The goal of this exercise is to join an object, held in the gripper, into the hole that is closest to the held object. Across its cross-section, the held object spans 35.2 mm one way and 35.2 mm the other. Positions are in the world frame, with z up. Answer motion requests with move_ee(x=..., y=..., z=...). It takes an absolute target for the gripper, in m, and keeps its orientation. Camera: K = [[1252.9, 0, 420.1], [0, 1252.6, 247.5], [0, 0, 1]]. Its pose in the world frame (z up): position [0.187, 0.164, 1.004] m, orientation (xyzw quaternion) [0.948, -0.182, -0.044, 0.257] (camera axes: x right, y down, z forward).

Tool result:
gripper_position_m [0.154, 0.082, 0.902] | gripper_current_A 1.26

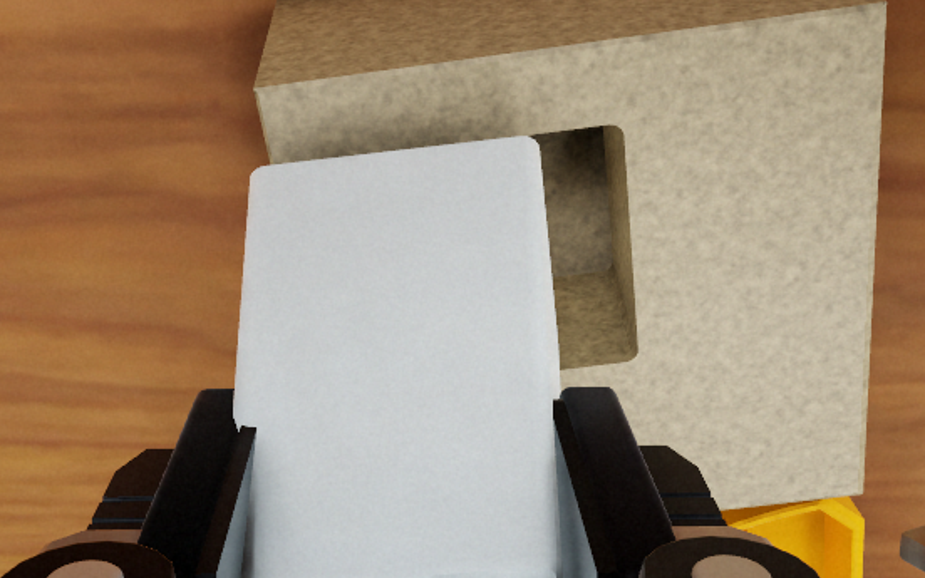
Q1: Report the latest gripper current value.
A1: 1.26 A
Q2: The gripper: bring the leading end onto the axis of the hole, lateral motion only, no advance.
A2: move_ee(x=0.162, y=0.073, z=0.902)
